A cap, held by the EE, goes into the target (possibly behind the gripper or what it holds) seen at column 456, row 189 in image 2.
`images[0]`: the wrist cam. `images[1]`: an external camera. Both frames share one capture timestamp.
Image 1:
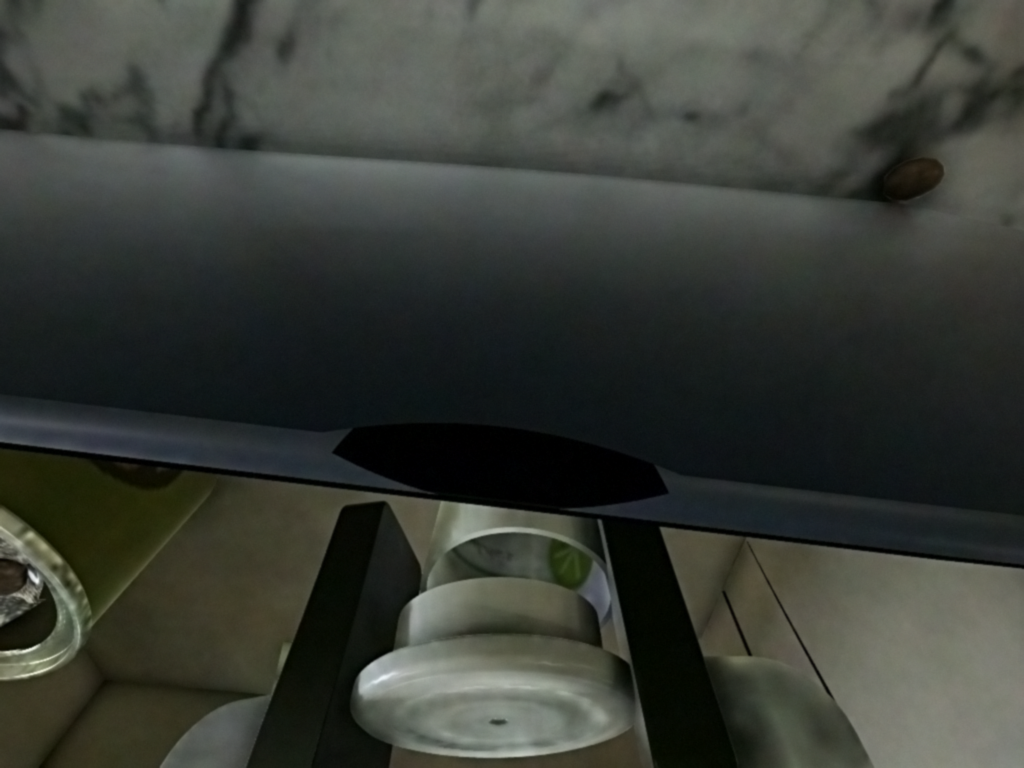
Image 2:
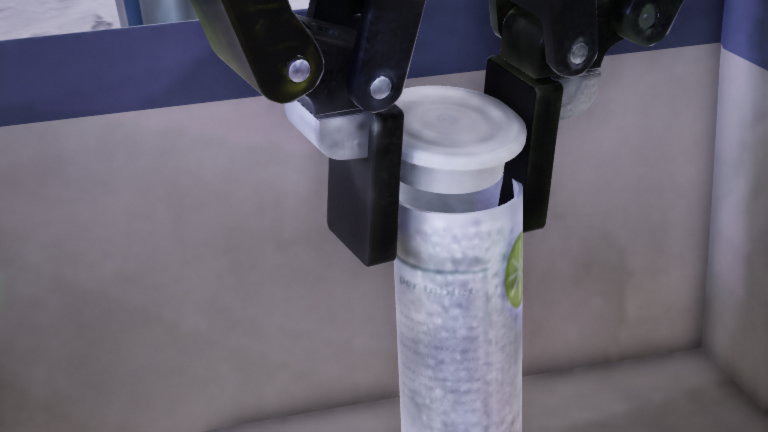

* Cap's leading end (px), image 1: [498, 627]
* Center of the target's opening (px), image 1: [518, 597]
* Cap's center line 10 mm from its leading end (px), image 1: [498, 713]
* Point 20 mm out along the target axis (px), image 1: [511, 755]
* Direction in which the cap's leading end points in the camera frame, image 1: [-0.02, -0.64, 0.77]
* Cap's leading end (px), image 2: [442, 162]
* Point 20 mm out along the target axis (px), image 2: [454, 104]
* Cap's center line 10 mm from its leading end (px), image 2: [447, 123]
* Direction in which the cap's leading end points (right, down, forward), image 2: [-0.07, 0.85, 0.52]
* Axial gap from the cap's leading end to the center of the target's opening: 6 mm
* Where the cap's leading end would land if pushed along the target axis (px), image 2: [443, 187]
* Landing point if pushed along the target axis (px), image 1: [501, 588]
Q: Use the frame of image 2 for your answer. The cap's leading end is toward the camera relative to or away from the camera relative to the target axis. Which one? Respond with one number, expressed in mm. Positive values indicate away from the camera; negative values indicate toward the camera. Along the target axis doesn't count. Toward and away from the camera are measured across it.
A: 1
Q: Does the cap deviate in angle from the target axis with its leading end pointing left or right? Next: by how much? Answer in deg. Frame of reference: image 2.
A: Left, 7 degrees
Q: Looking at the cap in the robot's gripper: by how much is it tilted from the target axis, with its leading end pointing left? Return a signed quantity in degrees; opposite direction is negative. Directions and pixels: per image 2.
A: 7
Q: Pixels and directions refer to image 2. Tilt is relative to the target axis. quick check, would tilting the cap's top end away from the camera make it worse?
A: no
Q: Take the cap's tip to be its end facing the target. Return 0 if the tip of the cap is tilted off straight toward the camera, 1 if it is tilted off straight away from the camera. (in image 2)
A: 1
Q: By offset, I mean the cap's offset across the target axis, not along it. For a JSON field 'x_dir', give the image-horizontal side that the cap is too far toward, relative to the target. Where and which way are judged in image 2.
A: left
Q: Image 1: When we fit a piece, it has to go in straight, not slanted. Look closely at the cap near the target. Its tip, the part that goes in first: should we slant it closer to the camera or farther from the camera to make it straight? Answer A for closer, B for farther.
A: B
